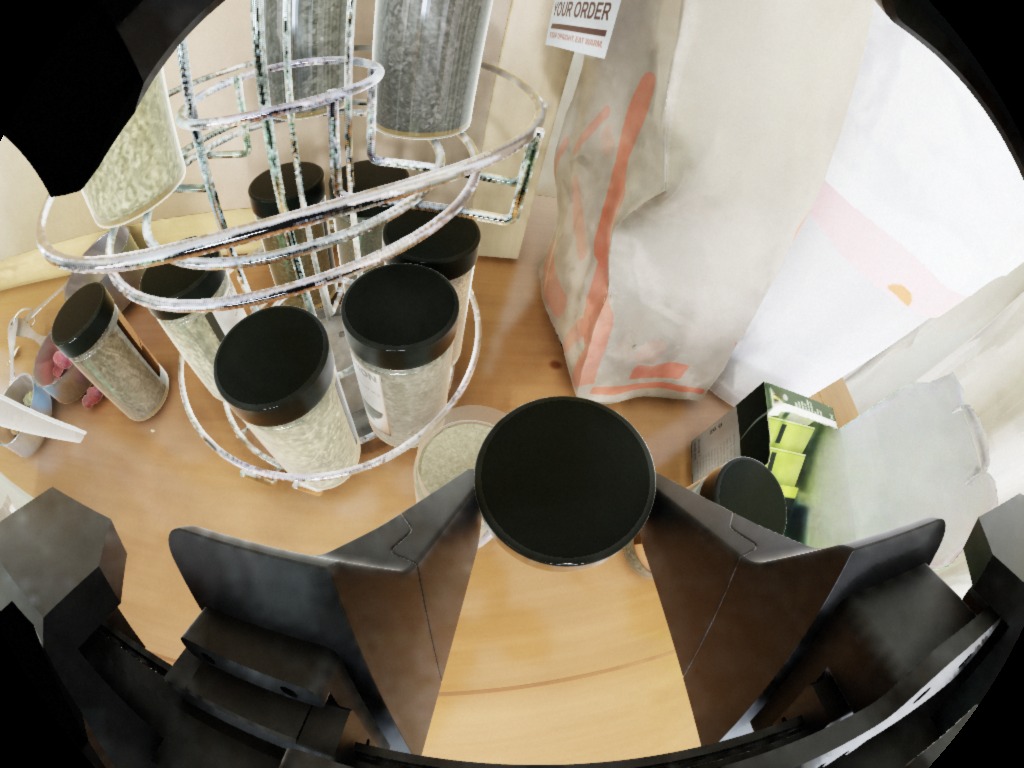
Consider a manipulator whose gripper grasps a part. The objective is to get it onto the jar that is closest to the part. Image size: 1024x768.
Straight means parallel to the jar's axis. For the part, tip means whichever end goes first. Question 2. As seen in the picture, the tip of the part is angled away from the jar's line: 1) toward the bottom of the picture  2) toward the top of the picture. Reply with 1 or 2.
1
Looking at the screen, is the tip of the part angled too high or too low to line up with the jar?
Too low
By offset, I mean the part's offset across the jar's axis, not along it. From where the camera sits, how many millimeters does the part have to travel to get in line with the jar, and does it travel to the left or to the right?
20 mm, to the left
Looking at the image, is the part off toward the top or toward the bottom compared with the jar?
It's off toward the bottom of the image.
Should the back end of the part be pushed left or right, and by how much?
Right, 13°
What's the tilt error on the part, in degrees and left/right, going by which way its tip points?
13° right
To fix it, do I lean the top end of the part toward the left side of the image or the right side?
Right side
